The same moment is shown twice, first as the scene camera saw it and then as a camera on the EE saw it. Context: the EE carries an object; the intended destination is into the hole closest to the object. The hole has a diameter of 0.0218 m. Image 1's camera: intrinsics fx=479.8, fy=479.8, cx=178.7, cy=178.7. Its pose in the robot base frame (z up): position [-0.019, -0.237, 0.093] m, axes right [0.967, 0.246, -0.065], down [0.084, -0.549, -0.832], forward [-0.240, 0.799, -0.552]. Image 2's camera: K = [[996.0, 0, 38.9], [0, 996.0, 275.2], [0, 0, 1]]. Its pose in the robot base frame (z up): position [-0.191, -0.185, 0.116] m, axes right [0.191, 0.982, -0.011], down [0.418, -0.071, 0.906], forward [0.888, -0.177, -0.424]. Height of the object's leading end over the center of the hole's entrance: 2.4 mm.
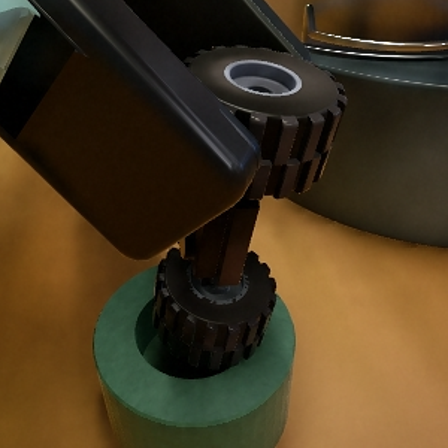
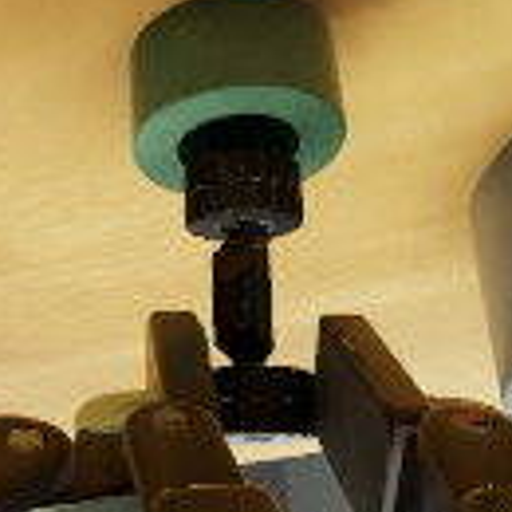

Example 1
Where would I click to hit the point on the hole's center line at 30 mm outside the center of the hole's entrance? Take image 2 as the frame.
[251, 302]

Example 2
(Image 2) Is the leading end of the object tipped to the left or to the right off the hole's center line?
right

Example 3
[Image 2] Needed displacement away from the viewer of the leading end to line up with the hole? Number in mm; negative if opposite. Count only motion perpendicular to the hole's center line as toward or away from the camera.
-2.9

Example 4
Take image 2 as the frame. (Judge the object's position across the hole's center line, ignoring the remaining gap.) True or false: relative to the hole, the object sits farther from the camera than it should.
True

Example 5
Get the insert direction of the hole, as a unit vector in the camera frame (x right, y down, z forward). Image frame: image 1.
[0.07, 0.83, 0.55]

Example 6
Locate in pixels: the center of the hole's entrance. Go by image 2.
[237, 148]

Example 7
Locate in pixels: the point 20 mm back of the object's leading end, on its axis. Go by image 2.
[246, 275]

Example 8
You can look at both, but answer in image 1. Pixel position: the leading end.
[208, 318]

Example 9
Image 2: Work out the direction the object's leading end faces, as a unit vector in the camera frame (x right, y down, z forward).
[0.01, -0.97, 0.25]

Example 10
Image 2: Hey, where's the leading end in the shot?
[241, 167]

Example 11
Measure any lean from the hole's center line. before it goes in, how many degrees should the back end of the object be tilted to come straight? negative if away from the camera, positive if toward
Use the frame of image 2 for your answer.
+10°

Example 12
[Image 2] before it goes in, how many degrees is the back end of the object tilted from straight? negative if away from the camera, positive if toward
-10°

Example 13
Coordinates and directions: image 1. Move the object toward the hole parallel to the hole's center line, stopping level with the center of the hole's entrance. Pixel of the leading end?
[208, 327]

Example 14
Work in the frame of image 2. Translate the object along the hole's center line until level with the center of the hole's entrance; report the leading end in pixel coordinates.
[240, 156]

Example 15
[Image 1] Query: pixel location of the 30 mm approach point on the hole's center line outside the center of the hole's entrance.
[183, 197]

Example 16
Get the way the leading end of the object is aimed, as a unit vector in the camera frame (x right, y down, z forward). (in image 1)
[-0.10, 0.78, 0.61]

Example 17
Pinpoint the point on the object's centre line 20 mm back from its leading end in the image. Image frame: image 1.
[225, 242]

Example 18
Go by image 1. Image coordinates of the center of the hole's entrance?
[192, 326]

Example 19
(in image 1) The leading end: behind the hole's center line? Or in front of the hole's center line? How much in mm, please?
0.4 mm in front

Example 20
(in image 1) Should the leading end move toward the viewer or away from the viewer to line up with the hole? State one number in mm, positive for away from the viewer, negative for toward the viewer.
0.4

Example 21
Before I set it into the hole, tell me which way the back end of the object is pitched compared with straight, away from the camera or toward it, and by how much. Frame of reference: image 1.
Toward the camera by 5°
